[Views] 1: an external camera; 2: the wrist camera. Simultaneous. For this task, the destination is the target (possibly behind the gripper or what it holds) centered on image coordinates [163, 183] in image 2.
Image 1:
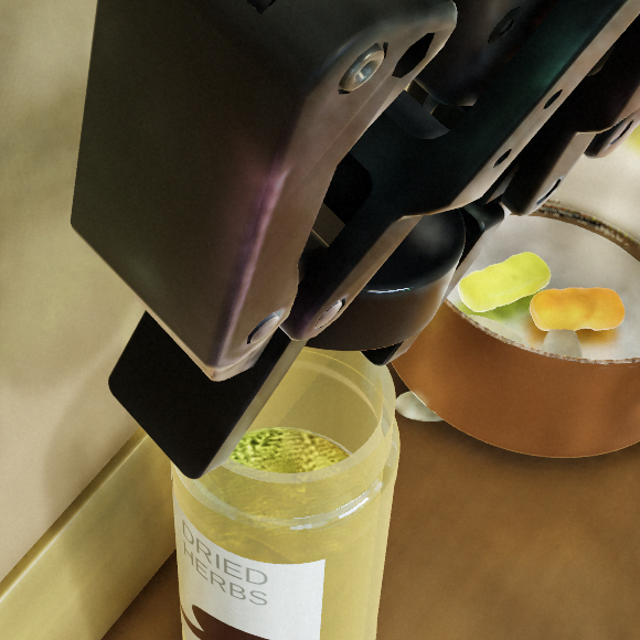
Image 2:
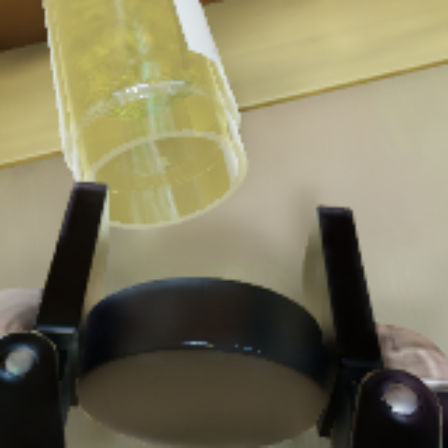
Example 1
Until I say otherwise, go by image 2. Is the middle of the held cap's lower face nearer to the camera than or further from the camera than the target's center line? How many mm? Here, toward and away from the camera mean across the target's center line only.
3 mm nearer

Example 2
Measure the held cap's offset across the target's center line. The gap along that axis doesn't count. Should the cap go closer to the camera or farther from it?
Farther

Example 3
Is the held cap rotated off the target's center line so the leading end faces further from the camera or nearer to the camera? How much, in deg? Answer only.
8° further

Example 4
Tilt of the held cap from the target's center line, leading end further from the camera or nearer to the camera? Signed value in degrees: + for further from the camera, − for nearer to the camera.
8

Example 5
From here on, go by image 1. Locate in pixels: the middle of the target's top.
[285, 394]

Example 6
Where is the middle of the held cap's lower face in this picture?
[305, 254]

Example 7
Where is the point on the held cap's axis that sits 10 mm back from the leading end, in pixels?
[323, 204]

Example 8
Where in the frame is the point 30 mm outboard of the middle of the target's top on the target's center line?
[288, 276]

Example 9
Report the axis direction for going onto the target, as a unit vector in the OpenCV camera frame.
[0.06, 0.67, 0.74]

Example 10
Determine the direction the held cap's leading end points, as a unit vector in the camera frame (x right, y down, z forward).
[-0.20, 0.74, 0.65]

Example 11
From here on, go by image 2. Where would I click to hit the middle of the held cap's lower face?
[201, 339]

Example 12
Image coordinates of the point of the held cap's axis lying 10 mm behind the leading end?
[200, 394]

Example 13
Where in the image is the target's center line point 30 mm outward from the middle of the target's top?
[195, 312]

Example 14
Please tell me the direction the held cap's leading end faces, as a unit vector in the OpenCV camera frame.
[0.06, -0.69, 0.72]

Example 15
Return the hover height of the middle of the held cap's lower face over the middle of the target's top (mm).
36

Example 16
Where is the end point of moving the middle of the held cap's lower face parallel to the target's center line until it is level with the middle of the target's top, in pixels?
[161, 177]

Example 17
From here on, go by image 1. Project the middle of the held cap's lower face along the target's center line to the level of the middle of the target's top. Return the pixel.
[299, 400]
